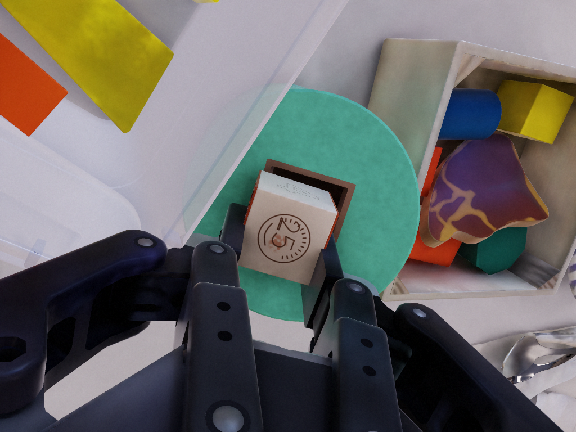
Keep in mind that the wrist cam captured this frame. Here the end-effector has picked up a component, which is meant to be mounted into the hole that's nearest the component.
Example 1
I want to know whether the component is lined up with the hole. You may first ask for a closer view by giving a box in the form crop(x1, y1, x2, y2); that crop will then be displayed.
crop(140, 90, 390, 340)
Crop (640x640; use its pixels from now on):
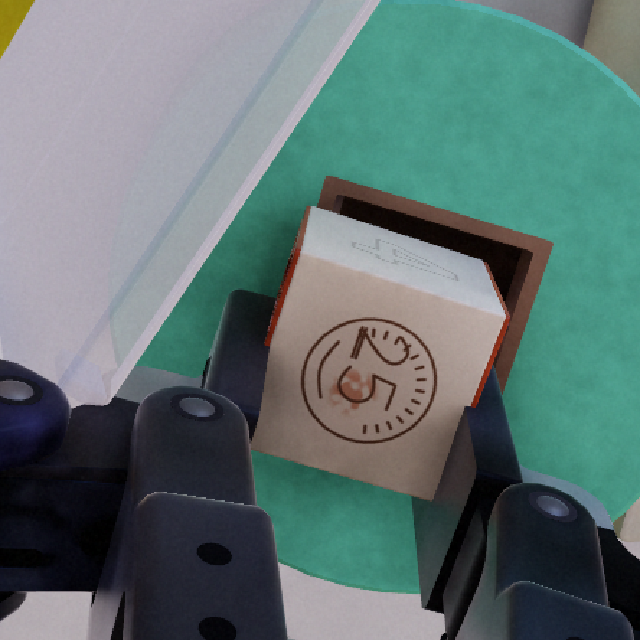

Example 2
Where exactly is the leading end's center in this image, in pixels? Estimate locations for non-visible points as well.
[368, 316]

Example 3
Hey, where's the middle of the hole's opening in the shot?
[406, 314]

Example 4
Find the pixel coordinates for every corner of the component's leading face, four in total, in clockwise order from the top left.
[306, 202], [487, 261], [426, 422], [252, 370]

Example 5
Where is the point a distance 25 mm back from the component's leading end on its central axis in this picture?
[371, 371]

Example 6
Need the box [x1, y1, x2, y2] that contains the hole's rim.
[284, 192, 533, 432]

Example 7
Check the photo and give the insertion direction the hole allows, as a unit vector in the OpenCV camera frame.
[0.07, -0.23, 0.97]

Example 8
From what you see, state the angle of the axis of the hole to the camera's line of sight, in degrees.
13°

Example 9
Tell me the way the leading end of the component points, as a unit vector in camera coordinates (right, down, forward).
[-0.03, -0.30, 0.95]

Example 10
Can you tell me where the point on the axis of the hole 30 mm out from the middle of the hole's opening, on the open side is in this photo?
[396, 364]

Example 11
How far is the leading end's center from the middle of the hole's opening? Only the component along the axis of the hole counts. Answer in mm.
Unclear when looking along the axis: roughly 0 to 14 mm. A side view would settle it.

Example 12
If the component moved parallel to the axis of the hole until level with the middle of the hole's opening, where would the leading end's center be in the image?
[369, 313]

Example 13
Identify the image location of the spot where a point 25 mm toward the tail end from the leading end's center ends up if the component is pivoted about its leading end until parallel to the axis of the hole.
[353, 357]

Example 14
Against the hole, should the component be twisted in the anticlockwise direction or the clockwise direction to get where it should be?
anticlockwise

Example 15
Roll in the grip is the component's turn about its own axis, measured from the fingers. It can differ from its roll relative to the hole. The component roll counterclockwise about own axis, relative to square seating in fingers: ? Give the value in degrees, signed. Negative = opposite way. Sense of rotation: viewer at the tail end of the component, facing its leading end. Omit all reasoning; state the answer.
-1

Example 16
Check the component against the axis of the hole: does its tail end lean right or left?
right

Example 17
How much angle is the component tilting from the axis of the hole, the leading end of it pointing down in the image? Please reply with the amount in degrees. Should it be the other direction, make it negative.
-5

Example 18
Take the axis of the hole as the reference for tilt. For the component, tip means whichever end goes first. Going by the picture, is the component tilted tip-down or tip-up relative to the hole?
tip-up
